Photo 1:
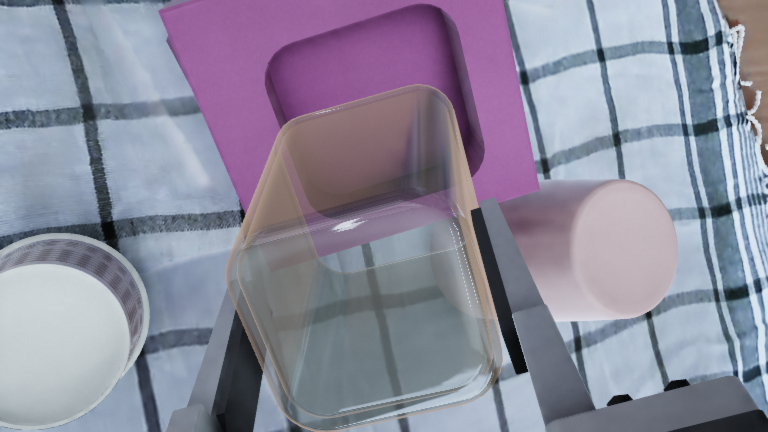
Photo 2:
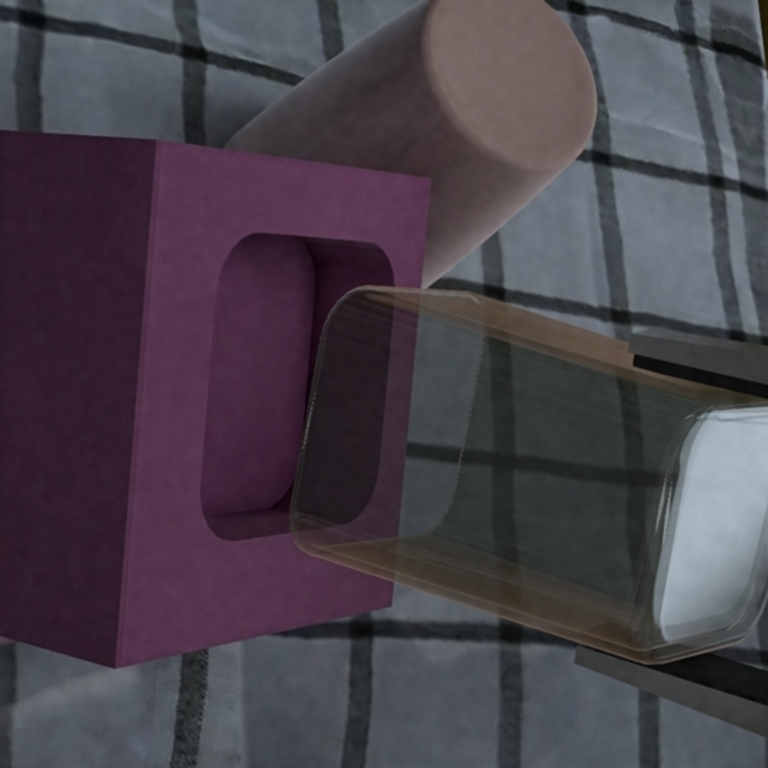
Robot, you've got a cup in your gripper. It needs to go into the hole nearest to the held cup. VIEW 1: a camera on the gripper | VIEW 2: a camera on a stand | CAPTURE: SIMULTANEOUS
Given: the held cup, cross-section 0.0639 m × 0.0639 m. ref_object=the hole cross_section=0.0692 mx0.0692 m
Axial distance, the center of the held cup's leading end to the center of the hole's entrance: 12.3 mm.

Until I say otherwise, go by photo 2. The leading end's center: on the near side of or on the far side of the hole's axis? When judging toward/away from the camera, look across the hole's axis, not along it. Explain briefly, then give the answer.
Photo 2: leading end at [391, 419], hole at [303, 386]
Photo 1: leading end at [379, 186], hole at [379, 118]
Let g be the gap along the axis, d the offset away from photo 2's camera, and s the offset downward in photo 2
s ≈ 4.5 mm
In photo 2 it looks 21.9 mm out along the axis: 0.81 g + 0.59 d = 21.9
In photo 1 it looks 22.4 mm out along the axis: 0.31 g + 0.94 d - 0.14 s = 22.4
Solving: g = 12.1 mm, d = 20.5 mm
Answer: Far side
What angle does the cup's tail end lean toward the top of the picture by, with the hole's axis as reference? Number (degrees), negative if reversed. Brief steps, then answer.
Leading end at [391, 419]
50 mm back along its center line: [564, 475]
If it were straight, that would be at [577, 449]
The difference has a component of 27.4 px toward the bottom of the picture
At about 4.51 px/mm, that's 27.4 / 4.51 = 6.1 mm
Its tail end leans asin(6.1 / 50) = 7° that way, so its leading end points toward the top of the picture
Answer: -7
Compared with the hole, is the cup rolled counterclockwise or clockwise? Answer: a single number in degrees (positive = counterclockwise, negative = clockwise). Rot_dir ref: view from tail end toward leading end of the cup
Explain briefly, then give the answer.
Across its leading end, its midline runs from [368, 547] to [416, 287]
Matched to the hole, that would run from [368, 547] to [416, 287]
So it's rolled about 0°
Answer: 0
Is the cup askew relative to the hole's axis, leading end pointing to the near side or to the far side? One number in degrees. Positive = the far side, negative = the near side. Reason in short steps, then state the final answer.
Leading end at [391, 419]
50 mm back along its center line: [564, 475]
If it were straight, that would be at [577, 449]
The difference has a component of 7.0 px to the near side
At about 2.08 px/mm, that's 7.0 / 2.08 = 3.4 mm
Its tail end leans asin(3.4 / 50) = 4° that way, so its leading end points to the far side
Answer: +4
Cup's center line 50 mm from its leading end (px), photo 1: [374, 247]
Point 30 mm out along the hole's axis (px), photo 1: [388, 147]
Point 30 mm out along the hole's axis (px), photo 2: [411, 402]
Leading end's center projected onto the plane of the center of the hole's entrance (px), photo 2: [350, 412]
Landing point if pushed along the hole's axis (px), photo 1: [376, 173]
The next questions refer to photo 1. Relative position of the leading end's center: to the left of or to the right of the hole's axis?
Left
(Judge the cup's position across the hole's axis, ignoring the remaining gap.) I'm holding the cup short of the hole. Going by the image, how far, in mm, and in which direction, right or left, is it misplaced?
6.5 mm, left
